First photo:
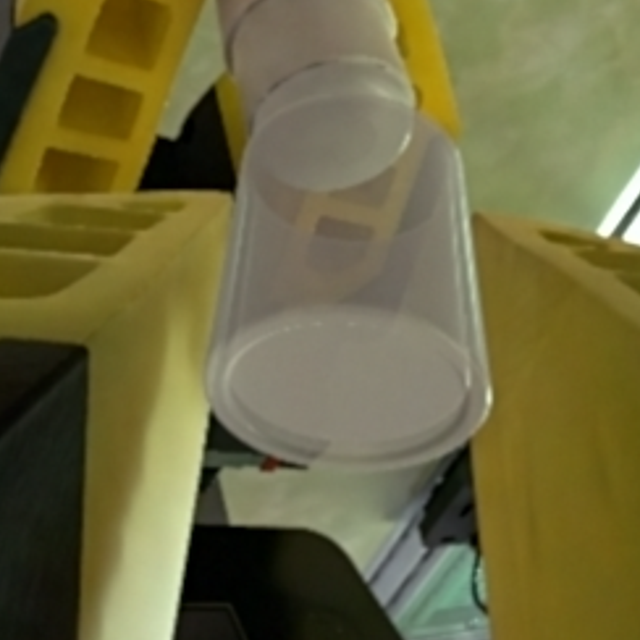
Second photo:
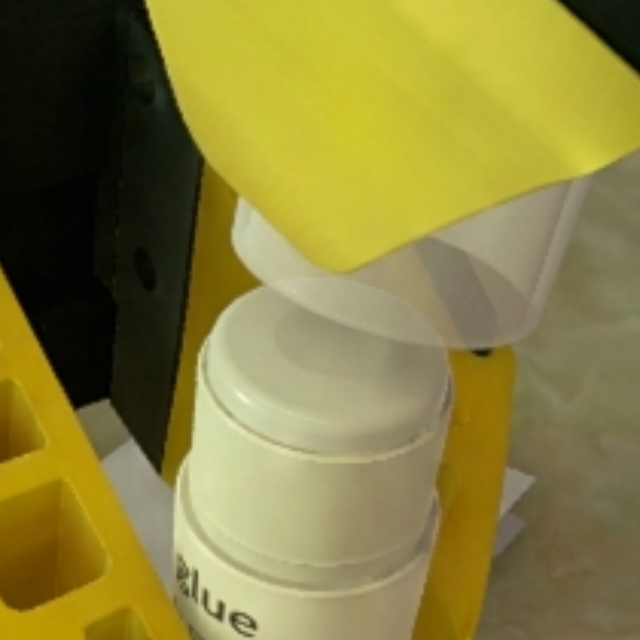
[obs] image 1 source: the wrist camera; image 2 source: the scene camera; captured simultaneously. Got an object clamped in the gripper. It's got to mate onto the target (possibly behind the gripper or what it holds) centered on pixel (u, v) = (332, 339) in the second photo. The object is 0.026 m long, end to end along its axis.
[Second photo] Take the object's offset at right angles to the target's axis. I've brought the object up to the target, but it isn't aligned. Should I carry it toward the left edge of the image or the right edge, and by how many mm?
The left edge, 3.6 mm

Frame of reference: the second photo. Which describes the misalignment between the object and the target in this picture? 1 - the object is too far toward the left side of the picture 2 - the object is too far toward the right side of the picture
2

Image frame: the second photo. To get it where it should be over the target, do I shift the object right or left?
left

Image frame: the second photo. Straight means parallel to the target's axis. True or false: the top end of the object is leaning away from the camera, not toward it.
True

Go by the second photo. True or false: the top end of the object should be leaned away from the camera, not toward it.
False

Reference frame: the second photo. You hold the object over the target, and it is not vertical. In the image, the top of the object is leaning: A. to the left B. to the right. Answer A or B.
B

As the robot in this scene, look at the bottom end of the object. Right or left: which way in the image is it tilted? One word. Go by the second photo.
left
